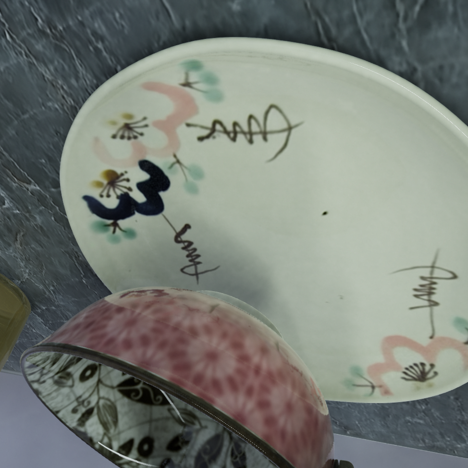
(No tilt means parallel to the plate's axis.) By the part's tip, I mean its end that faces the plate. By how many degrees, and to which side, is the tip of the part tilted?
5° to the right
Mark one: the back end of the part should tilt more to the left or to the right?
right
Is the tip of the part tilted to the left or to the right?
The tip is tilted to the right.
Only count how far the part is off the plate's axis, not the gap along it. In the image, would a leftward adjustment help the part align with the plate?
No
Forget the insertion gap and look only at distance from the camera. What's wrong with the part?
Too far from the camera.
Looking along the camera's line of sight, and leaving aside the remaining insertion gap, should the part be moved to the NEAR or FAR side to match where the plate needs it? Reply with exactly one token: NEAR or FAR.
NEAR
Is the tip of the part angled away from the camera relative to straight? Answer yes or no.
no
